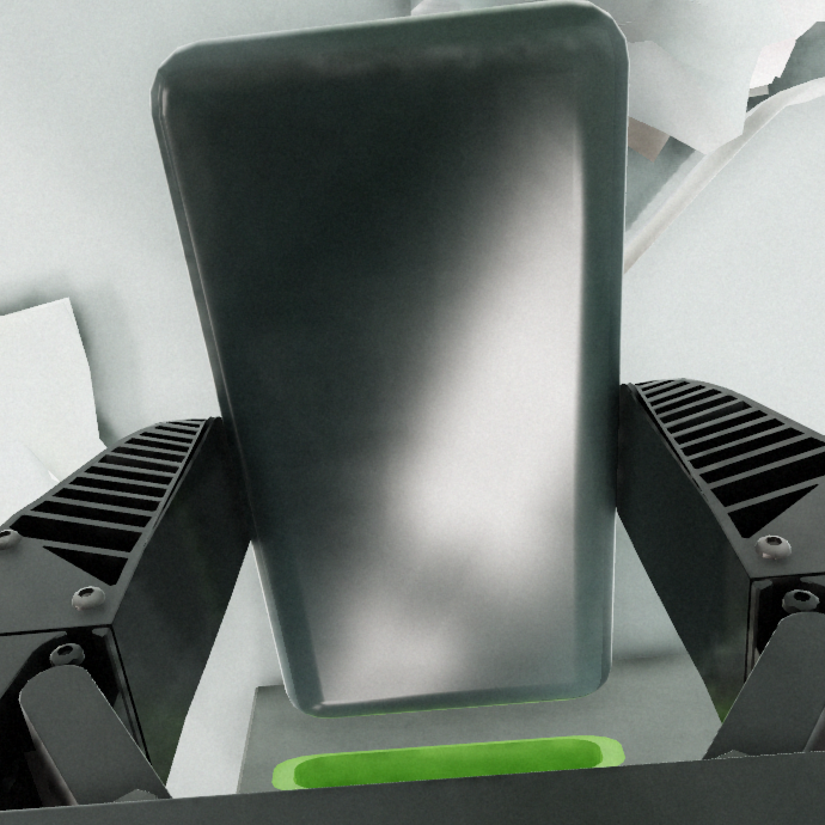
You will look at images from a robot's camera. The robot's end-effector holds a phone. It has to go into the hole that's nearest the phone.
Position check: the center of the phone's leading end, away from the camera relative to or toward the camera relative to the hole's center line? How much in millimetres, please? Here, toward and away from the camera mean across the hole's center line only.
2 mm toward

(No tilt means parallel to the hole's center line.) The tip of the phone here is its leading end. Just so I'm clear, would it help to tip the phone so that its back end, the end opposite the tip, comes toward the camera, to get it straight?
No

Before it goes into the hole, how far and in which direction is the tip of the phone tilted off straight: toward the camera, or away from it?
11° away from the camera

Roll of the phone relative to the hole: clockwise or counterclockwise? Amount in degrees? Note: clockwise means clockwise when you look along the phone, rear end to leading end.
1 degree clockwise

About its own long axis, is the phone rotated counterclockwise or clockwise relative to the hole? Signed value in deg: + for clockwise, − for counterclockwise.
1

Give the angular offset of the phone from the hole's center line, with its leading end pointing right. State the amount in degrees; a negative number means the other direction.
1

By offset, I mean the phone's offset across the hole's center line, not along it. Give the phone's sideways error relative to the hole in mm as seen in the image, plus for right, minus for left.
+2 mm

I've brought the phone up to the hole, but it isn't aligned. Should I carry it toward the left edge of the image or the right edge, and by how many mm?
The left edge, 2 mm

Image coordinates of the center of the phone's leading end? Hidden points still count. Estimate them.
[449, 700]

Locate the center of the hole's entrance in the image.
[447, 763]

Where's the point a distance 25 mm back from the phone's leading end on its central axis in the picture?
[440, 611]

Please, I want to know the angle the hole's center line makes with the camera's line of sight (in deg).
49

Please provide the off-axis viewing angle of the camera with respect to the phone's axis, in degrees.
41

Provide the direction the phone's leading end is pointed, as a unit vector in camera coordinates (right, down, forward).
[0.10, 0.82, 0.56]

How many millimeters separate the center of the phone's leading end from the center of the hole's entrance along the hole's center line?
18 mm

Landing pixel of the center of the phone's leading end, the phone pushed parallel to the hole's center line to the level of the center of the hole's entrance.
[455, 771]
